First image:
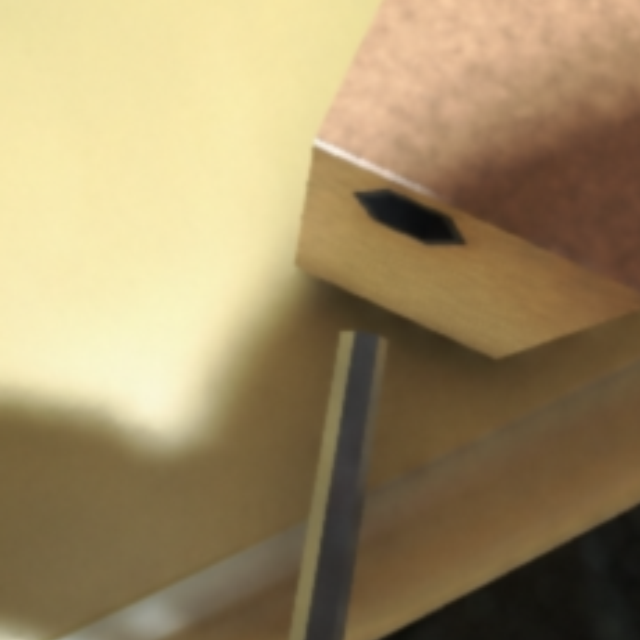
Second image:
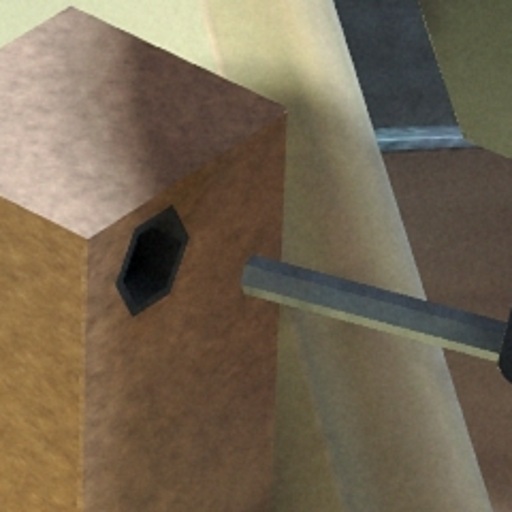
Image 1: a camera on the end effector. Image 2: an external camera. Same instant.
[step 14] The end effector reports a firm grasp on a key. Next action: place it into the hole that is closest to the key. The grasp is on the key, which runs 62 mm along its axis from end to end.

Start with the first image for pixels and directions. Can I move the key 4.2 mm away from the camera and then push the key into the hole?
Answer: No. Tilt the key's tail end 14° left, pivoting on its leading end. Then make that move, and push it straight in.
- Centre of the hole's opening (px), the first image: x=409, y=218
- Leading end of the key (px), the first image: x=364, y=335
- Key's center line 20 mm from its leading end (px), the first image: x=326, y=574
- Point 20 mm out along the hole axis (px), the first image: x=328, y=405
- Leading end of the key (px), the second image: x=248, y=273
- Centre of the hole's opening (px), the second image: x=152, y=261
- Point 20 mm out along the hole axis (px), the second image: x=293, y=330
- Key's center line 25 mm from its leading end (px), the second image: x=459, y=330
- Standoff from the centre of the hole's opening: 13.3 mm
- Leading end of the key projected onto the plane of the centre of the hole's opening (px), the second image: x=155, y=228
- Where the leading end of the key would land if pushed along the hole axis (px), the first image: x=419, y=208
